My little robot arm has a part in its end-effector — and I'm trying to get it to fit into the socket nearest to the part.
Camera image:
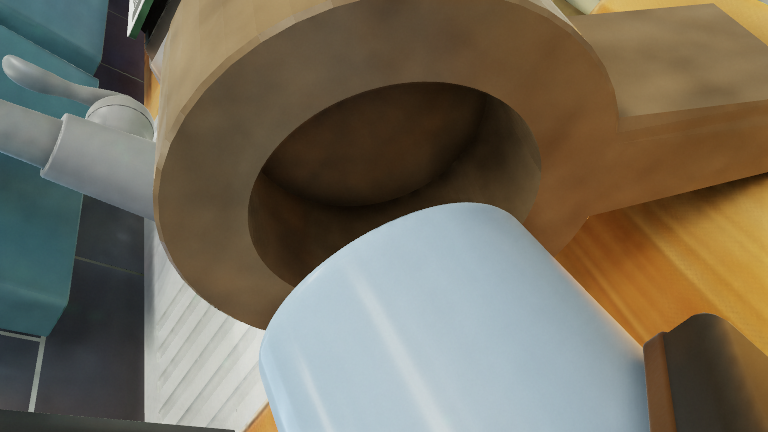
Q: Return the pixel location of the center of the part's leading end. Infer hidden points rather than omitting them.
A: (395, 304)
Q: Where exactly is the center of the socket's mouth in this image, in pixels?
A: (399, 210)
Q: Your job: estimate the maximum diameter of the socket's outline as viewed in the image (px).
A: 301
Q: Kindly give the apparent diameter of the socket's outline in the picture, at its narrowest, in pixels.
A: 208
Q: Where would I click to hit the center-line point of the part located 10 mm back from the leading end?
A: (433, 368)
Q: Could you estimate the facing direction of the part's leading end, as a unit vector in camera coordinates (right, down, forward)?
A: [-0.46, -0.69, 0.56]
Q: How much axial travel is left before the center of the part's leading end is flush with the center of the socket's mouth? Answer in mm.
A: 15.1 mm
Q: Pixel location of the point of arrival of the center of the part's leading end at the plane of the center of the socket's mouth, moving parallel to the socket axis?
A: (371, 222)
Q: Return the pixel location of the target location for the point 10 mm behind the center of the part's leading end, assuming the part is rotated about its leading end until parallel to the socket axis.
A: (414, 371)
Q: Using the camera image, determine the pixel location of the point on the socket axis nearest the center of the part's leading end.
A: (426, 290)
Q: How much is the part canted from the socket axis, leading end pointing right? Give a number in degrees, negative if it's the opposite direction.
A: -14
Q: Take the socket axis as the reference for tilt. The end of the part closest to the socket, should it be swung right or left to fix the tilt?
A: It should be swung right.
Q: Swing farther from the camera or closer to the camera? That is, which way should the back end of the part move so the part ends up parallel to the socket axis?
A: closer
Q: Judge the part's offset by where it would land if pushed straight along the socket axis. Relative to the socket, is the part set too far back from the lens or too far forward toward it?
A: Too far back from the lens, 0.8 mm.
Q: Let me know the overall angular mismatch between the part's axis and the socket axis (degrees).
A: 16
